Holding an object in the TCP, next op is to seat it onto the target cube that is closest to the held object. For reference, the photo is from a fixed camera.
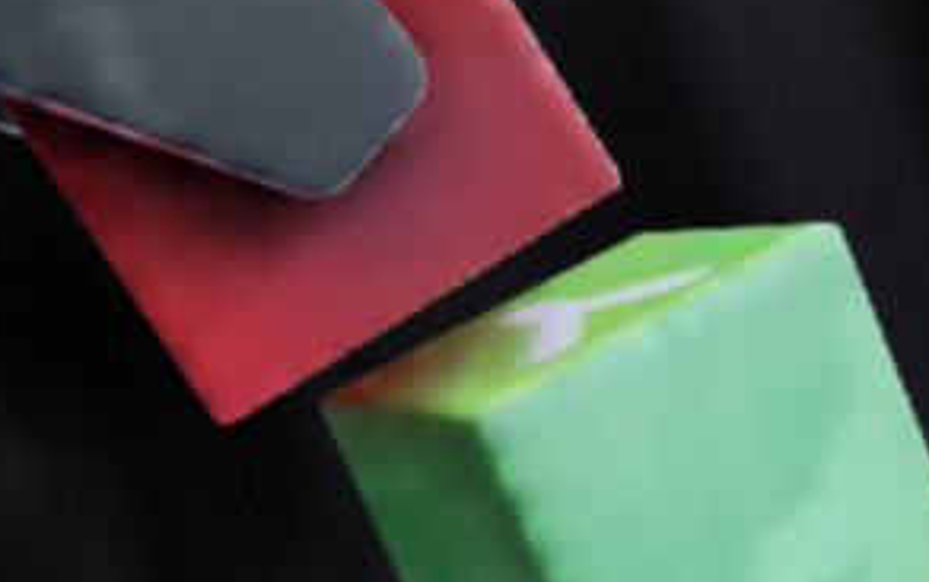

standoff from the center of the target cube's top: 4.5 mm
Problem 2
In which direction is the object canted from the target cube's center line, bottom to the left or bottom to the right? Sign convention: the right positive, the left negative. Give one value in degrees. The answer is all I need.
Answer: 9
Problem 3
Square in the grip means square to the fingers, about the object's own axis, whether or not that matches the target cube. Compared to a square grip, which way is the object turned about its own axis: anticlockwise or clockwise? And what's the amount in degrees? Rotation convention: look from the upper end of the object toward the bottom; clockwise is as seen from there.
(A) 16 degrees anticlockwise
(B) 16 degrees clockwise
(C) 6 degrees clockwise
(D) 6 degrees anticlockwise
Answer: C
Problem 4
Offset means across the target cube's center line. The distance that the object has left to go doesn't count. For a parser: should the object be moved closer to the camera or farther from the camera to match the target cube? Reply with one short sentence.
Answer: It should be moved closer to the camera.
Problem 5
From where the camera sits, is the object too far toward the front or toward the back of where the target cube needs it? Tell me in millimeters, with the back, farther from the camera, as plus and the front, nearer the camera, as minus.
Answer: +3.1 mm
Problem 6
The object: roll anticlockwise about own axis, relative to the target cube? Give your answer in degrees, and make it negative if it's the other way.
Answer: -22
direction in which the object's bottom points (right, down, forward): [0.51, 0.85, 0.13]
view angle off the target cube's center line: 79 degrees
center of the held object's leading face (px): [432, 294]
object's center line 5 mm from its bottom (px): [394, 235]
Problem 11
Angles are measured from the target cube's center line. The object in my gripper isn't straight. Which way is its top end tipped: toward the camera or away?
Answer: Away from the camera.
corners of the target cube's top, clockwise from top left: [311, 399], [639, 230], [842, 218], [480, 417]
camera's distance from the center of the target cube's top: 14.4 cm
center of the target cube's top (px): [571, 310]
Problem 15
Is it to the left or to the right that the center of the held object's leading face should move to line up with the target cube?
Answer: right
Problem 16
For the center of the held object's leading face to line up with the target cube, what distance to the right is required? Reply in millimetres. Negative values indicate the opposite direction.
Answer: 8.4
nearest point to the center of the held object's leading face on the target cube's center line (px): [547, 254]
